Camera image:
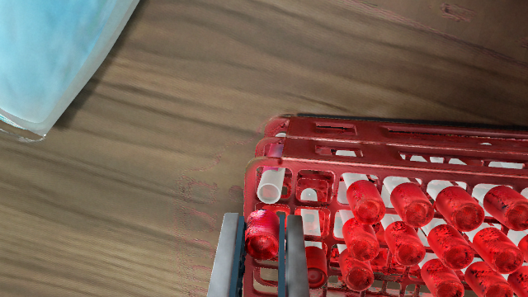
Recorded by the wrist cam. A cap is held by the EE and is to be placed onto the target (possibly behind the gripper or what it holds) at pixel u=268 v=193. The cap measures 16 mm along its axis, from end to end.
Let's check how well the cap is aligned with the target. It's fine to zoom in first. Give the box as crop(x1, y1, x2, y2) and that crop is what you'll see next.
crop(210, 150, 330, 270)
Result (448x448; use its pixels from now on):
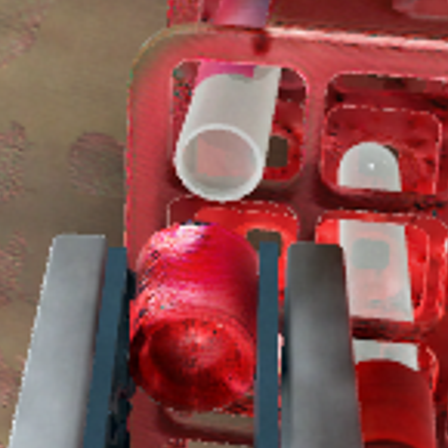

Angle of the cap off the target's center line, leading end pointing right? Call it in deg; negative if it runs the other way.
-5.6

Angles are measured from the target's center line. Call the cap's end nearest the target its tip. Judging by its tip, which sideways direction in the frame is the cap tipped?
Left

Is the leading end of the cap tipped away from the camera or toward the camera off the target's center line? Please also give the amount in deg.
0.2 deg toward

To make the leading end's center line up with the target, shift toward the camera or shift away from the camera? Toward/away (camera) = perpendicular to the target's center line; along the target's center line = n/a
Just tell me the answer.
toward
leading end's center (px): x=198, y=273
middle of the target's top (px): x=218, y=163
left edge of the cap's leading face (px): x=136, y=260
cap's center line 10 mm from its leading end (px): x=195, y=326
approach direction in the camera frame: [0.13, -0.37, 0.92]
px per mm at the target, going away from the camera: 7.0
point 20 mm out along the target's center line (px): x=197, y=248
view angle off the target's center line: 29.5 deg
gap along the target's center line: 18.3 mm
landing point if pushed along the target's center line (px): x=218, y=193
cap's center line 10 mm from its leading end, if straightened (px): x=186, y=324
